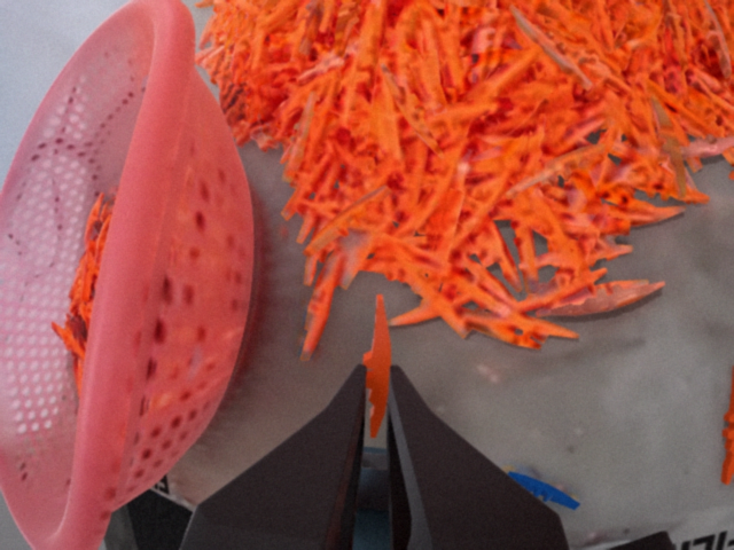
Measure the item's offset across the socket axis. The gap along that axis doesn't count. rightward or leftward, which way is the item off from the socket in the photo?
leftward
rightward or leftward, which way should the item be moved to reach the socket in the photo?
rightward
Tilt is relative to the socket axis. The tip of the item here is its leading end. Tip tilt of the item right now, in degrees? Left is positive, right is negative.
-4.2°
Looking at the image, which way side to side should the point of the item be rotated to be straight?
Left
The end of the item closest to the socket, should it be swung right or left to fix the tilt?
It should be swung left.
